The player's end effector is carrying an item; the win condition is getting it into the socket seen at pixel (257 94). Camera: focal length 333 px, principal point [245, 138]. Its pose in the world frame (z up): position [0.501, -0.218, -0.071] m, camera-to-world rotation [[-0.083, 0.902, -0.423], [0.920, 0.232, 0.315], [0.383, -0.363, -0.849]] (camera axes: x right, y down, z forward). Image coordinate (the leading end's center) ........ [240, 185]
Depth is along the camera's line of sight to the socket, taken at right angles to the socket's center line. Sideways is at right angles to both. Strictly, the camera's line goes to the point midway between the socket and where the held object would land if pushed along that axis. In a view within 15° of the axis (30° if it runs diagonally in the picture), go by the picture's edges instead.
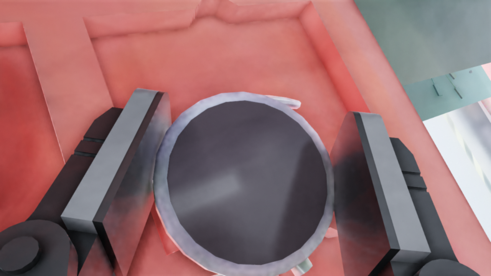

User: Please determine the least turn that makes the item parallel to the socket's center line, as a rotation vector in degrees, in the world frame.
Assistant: [-6, -4, 0]
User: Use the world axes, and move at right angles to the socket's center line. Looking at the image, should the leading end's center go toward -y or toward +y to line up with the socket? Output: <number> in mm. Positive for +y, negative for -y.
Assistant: 5.9
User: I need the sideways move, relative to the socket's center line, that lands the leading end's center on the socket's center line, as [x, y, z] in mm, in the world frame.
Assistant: [-34.9, 5.9, 0.0]
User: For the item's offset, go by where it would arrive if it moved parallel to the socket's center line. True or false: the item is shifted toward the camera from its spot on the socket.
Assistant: True
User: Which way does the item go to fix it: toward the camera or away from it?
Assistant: Away from the camera, 31.4 mm.
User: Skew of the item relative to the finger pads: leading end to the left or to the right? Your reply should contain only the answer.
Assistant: left
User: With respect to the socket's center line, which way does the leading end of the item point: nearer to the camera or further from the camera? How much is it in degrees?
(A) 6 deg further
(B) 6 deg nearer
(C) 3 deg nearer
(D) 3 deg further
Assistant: A
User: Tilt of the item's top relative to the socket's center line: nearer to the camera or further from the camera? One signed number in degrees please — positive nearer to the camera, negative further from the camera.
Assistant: 6
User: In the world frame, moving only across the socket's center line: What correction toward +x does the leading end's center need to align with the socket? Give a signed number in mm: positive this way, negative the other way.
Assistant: -34.9
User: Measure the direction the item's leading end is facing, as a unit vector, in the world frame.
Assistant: [-0.06, 0.11, -0.99]
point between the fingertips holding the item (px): [253, 140]
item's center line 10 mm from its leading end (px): [251, 176]
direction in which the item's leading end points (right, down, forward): [-0.28, 0.33, 0.90]
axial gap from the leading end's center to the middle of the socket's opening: 7.7 mm
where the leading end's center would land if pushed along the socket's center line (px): [231, 191]
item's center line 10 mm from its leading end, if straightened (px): [256, 175]
